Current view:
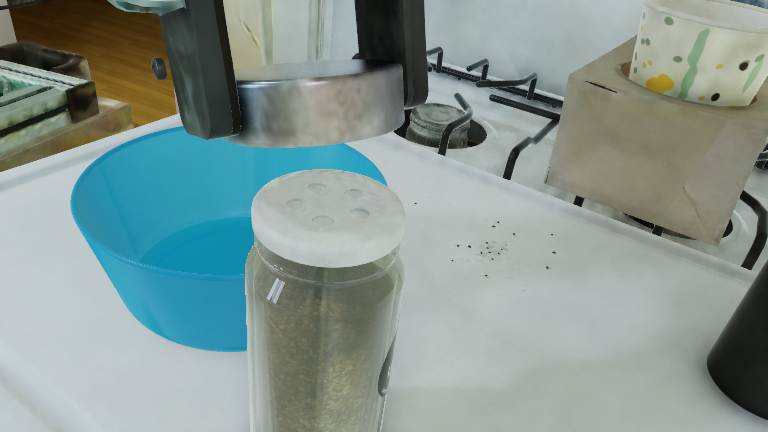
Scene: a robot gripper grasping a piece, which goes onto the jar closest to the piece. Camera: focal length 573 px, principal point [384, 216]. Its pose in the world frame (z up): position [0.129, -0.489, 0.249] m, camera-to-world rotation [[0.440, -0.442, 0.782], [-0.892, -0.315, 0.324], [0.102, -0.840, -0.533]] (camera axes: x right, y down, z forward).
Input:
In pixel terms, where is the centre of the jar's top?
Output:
[330, 203]
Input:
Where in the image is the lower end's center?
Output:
[313, 127]
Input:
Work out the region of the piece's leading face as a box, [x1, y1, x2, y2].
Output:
[219, 111, 404, 148]
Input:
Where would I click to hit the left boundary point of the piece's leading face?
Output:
[221, 134]
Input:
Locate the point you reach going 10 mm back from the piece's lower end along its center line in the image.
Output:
[309, 85]
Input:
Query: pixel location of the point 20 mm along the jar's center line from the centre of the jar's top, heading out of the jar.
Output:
[334, 130]
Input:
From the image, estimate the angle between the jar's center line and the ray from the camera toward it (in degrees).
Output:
59 deg
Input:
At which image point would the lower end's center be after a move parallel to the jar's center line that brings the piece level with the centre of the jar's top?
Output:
[311, 187]
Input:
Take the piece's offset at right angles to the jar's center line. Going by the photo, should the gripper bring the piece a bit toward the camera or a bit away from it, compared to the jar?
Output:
A bit toward the camera, 7.2 mm.
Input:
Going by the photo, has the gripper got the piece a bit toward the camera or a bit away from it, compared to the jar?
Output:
A bit away from the camera, 7.2 mm.
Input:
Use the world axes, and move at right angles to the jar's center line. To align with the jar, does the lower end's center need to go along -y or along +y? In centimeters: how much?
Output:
-y, 0.79 cm
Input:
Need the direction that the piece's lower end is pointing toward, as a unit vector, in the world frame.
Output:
[-0.13, -0.23, -0.96]
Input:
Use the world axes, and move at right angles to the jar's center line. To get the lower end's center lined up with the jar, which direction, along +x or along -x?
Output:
-x
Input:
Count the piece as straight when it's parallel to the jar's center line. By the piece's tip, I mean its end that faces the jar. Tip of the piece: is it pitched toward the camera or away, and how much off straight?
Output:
Toward, 13°
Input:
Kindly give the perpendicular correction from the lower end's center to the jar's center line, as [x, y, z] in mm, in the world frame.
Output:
[-3.7, -7.9, 0.0]
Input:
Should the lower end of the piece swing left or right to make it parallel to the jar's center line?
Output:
Left
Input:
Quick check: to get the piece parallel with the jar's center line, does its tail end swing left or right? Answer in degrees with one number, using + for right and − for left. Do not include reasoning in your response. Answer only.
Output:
8
